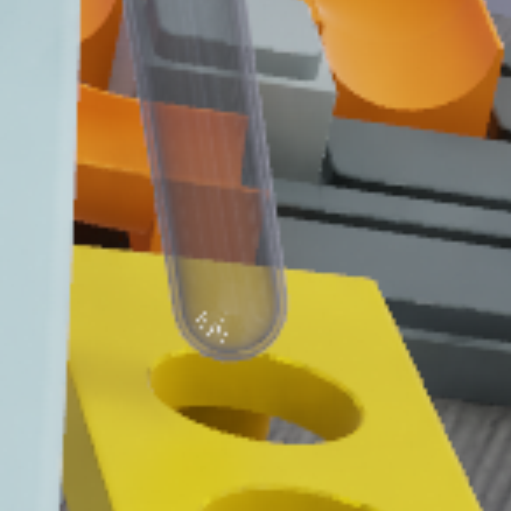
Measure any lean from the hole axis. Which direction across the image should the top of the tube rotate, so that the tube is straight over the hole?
Right
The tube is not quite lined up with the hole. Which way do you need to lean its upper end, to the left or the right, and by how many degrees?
To the right, 18°
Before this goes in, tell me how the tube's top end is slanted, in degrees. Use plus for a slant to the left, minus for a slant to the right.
+18°
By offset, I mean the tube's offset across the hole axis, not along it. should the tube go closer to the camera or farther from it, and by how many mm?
farther from the camera, 3.4 mm
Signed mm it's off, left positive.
2.6 mm
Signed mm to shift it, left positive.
-2.6 mm
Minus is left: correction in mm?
2.6 mm
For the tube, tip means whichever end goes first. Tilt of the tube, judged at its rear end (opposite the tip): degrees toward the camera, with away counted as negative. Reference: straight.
8°
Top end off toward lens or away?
toward
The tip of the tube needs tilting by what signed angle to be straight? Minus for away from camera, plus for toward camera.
+8°
